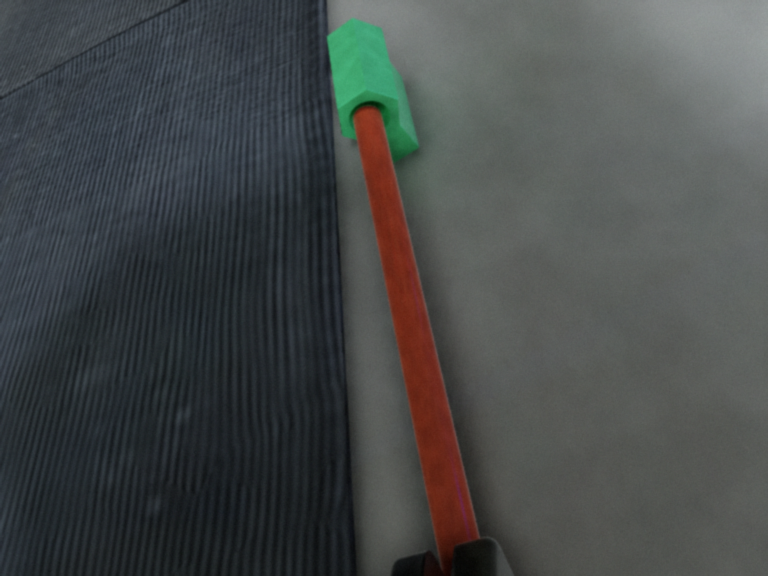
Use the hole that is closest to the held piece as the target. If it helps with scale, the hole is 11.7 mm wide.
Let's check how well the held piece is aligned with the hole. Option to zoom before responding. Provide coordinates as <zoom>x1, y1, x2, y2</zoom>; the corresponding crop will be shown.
<zoom>280, 50, 420, 190</zoom>
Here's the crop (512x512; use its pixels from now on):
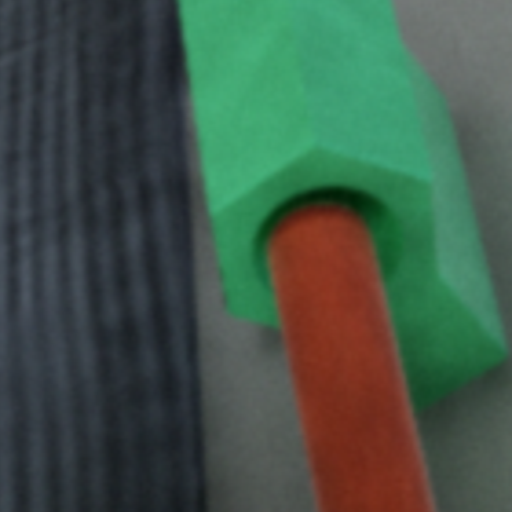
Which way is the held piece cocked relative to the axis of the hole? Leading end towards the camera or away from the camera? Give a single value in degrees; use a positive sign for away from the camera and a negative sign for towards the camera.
-4
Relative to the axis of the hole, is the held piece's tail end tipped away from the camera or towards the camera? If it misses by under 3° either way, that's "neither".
away
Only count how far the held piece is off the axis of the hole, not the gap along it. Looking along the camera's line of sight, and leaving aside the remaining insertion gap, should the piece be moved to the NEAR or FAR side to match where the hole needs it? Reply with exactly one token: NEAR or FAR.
FAR
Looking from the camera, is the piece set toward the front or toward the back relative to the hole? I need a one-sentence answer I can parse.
It is set toward the front.
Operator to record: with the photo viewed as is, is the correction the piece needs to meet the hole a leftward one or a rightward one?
Rightward
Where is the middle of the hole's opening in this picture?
(327, 249)
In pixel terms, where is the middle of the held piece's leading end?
(318, 240)
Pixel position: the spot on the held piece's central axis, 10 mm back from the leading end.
(338, 334)
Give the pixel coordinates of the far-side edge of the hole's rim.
(338, 308)
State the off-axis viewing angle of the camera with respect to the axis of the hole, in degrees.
39
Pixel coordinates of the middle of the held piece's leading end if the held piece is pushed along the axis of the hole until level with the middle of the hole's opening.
(316, 231)
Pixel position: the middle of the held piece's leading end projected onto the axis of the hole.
(329, 258)
